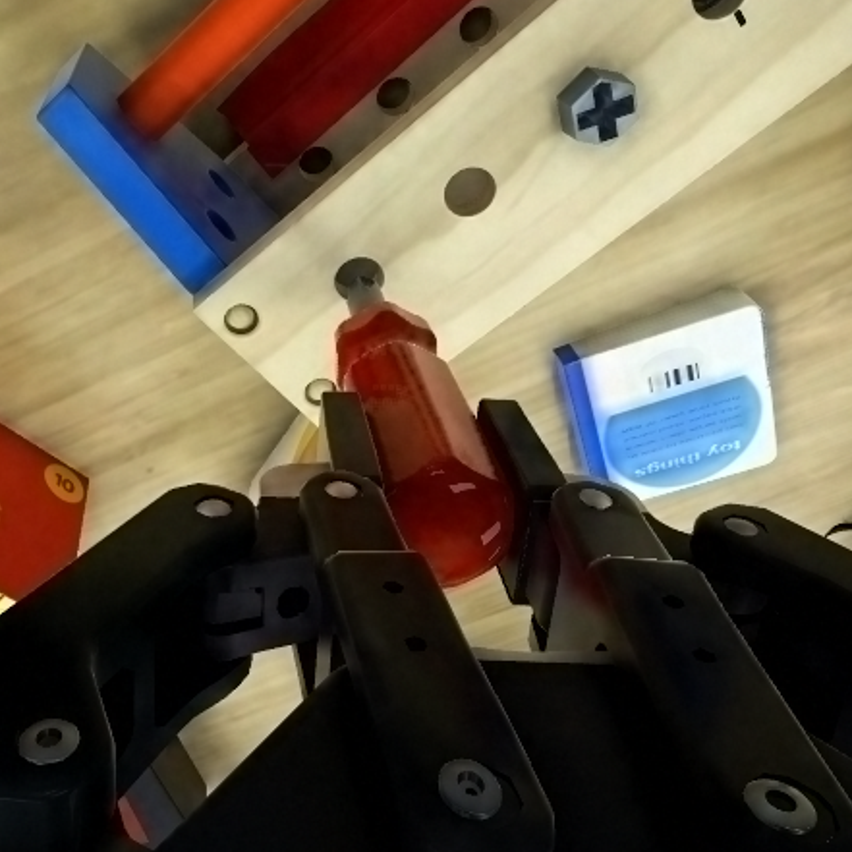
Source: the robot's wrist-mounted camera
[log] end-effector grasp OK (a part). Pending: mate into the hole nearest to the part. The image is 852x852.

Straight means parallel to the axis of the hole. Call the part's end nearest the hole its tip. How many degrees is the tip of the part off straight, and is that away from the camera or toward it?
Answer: 9°, away from the camera
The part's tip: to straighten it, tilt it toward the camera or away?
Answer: Toward, by 9°.
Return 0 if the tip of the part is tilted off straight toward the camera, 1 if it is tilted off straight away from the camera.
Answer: 1
